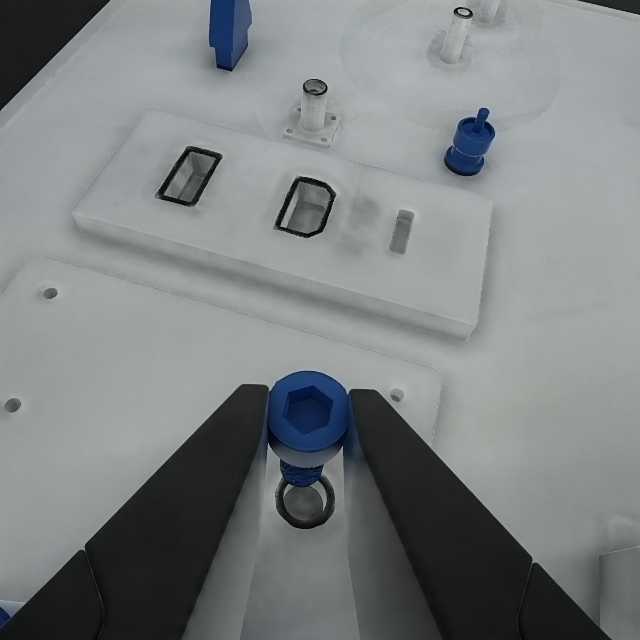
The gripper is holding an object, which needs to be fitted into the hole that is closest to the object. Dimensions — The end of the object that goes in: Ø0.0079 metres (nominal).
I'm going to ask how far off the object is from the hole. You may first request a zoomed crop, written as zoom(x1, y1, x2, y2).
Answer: zoom(200, 390, 350, 540)
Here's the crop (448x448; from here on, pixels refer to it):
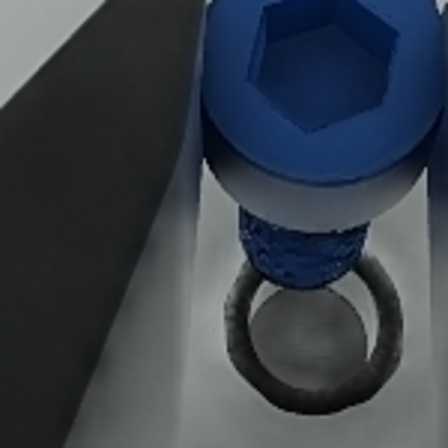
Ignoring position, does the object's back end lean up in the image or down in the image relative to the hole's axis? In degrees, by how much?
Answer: 1.3 degrees up
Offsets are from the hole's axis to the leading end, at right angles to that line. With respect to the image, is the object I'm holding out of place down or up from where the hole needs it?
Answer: up
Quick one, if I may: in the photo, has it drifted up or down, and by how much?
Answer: Up, 2.2 mm
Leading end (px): [303, 228]
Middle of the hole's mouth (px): [314, 321]
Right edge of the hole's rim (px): [379, 322]
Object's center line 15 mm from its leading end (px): [312, 147]
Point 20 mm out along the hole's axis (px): [335, 248]
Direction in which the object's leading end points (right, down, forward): [-0.07, 0.54, 0.84]
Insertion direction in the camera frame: [-0.09, 0.52, 0.85]
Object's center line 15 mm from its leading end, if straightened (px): [318, 153]
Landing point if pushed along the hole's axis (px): [290, 288]
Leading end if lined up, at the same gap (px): [330, 264]
